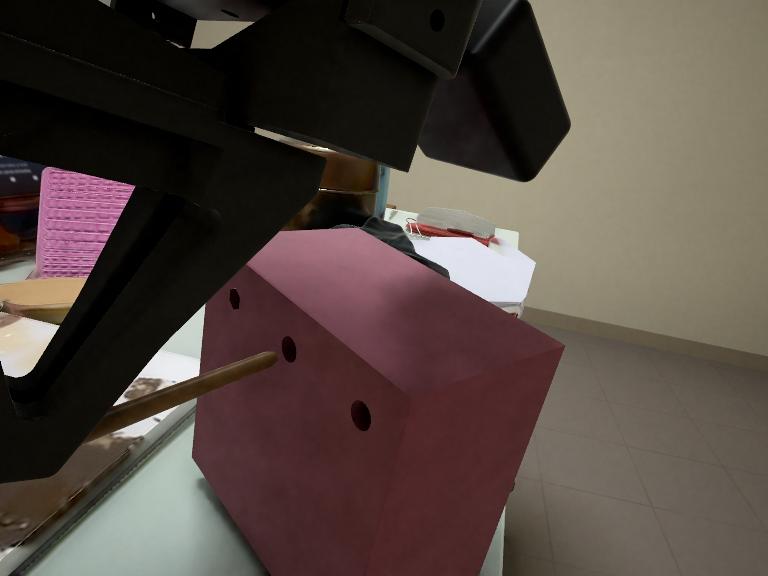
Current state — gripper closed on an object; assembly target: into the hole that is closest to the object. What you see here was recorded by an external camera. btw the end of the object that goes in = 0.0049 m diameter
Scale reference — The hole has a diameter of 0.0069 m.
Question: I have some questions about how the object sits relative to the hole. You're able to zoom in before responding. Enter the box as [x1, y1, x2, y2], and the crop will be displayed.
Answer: [210, 280, 370, 440]
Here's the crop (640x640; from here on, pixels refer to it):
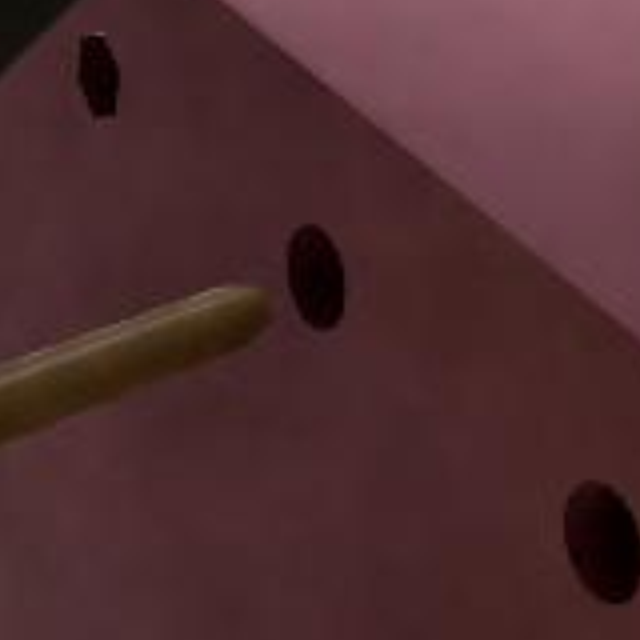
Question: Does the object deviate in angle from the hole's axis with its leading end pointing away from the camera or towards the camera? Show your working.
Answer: If it were straight, the object would be seen about 61° from end-on
It's seen about 67° from end-on
Its back end leans 67 - 61 = 6° away from the camera, so its leading end points towards the camera
Final answer: towards
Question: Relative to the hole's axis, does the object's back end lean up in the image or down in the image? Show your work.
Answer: Leading end at (260,306)
10 mm back along its center line: (111,364)
If it were straight, that would be at (111,339)
The difference has a component of 24.5 px down in the image
At about 17.04 px/mm, that's 24.5 / 17.04 = 1.4 mm
Its back end leans asin(1.4 / 10) = 8° that way, so its leading end points up in the image
Final answer: down
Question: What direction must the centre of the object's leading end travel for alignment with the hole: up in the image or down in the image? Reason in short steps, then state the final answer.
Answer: Leading end at (260,306), hole at (315,277)
Gap along the axis ≈ 5.1 mm
Pushed straight in, it lands at (330,291)
Its miss has a component of 16.6 px down in the image
Scale that way ≈ 15.79 px/mm
Offset = 16.6 / 15.79 = 1.1 mm
Final answer: up
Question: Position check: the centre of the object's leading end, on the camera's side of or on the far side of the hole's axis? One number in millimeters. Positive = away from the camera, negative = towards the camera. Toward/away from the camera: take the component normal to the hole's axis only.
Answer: -1.4
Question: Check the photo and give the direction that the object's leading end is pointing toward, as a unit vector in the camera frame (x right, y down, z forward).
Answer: [0.76, -0.27, 0.59]
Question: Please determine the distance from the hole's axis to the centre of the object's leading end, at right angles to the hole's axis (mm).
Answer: 1.8 mm
